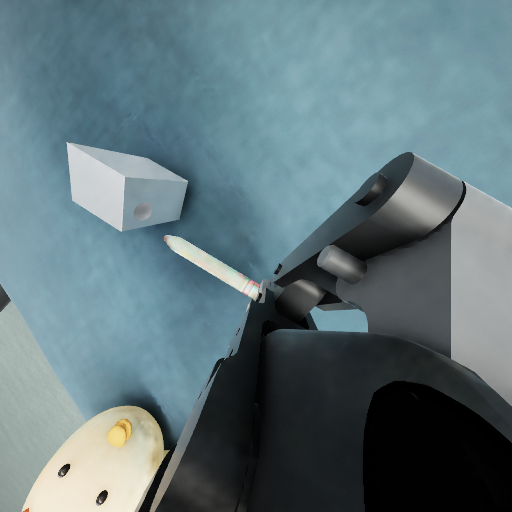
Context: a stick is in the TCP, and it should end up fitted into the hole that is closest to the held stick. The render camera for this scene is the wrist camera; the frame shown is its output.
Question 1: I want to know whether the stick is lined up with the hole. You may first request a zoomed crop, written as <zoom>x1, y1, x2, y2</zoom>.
<zoom>120, 170, 230, 280</zoom>
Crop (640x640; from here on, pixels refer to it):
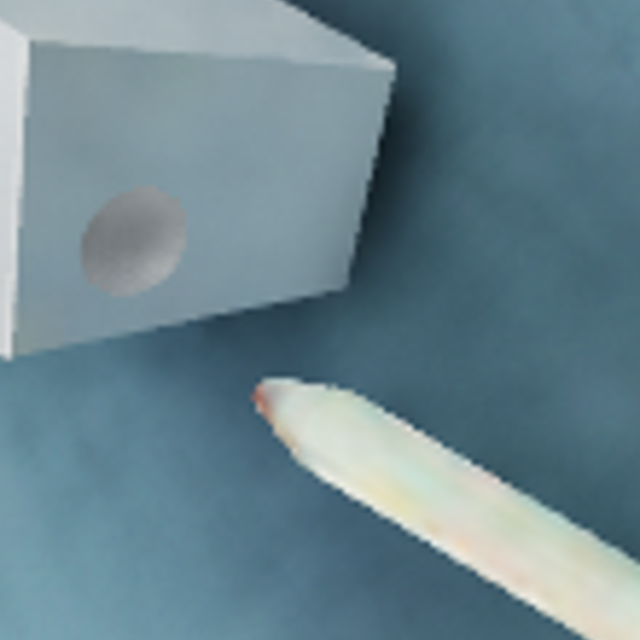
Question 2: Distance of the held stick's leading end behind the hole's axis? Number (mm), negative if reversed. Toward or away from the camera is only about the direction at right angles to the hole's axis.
+8.0
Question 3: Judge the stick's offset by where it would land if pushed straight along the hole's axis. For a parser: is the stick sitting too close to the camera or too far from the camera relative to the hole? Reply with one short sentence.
It is too far from the camera.
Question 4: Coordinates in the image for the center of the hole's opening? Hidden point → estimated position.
[136, 242]
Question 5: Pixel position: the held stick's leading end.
[264, 390]
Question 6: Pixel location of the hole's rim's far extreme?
[174, 267]
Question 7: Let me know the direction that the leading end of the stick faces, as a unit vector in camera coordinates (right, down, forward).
[-0.86, -0.50, 0.08]
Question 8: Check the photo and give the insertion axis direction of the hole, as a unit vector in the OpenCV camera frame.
[-0.86, -0.51, 0.10]
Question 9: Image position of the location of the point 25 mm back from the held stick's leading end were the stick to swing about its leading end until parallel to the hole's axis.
[416, 484]
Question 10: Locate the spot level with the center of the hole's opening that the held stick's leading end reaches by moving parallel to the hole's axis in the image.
[141, 313]
